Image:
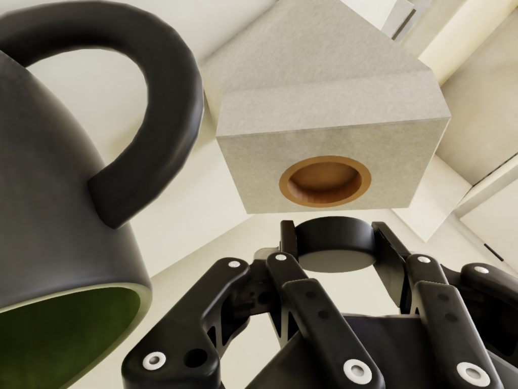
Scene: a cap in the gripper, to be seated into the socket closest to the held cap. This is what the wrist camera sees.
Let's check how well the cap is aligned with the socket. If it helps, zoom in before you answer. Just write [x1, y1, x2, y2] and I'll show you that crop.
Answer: [240, 150, 430, 340]
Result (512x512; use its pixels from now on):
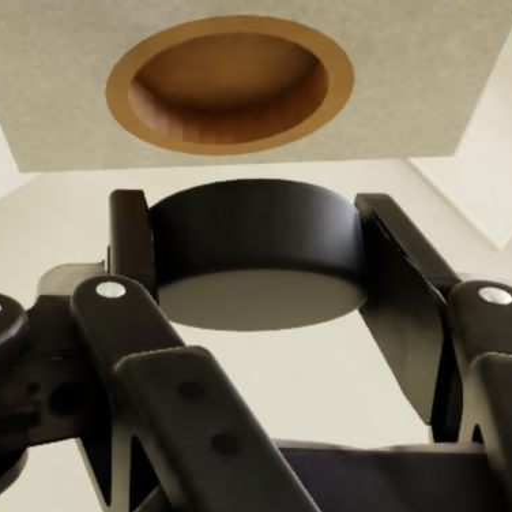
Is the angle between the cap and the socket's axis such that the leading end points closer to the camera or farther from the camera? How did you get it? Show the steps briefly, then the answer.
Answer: Leading end at [245, 220]
10 mm back along its center line: [249, 268]
If it were straight, that would be at [249, 267]
The difference has a component of 1.3 px farther from the camera
At about 2.02 px/mm, that's 1.3 / 2.02 = 0.6 mm
Its tail end leans asin(0.6 / 10) = 3° that way, so its leading end points closer to the camera
Final answer: Closer
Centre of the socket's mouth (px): [226, 94]
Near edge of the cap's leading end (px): [242, 174]
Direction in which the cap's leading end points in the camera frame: [0.04, -0.87, 0.49]
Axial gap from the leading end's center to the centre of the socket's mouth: 31.4 mm
